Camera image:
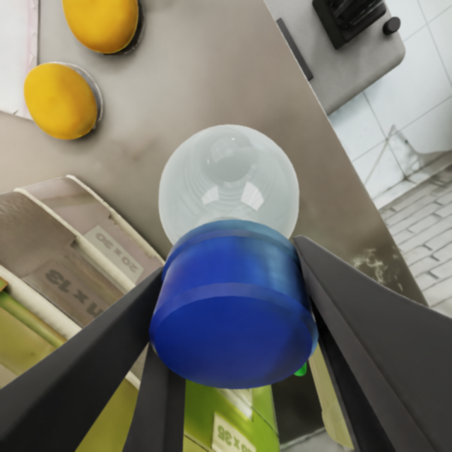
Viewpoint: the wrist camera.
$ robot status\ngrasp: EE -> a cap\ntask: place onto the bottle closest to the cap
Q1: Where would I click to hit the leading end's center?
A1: [233, 277]
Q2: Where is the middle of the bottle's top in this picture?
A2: [227, 250]
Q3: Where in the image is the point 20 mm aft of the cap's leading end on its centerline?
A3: [232, 350]
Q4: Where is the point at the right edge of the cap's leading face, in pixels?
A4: [302, 278]
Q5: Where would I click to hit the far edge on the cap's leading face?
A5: [232, 321]
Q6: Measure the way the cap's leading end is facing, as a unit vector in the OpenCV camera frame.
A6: [0.03, -0.54, 0.84]
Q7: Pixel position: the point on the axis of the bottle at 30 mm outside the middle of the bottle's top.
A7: [226, 302]
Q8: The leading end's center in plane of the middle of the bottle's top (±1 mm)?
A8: no
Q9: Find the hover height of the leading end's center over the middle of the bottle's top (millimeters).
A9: 26.5 mm
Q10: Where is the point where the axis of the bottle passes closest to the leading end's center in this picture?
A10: [226, 294]
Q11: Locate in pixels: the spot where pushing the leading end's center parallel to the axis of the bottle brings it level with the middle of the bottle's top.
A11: [232, 237]
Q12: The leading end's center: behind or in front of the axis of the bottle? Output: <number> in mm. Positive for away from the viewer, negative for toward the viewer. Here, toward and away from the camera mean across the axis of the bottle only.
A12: -5.1
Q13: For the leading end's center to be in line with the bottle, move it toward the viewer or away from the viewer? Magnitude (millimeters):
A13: away, 5.1 mm
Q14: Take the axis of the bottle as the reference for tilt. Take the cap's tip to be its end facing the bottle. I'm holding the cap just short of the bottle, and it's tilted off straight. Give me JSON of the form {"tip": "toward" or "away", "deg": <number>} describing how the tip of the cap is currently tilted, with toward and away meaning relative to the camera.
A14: {"tip": "toward", "deg": 12}
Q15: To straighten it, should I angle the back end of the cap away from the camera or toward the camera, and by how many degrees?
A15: Toward the camera, 12 degrees
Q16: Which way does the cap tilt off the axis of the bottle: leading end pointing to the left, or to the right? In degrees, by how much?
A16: right, 1°
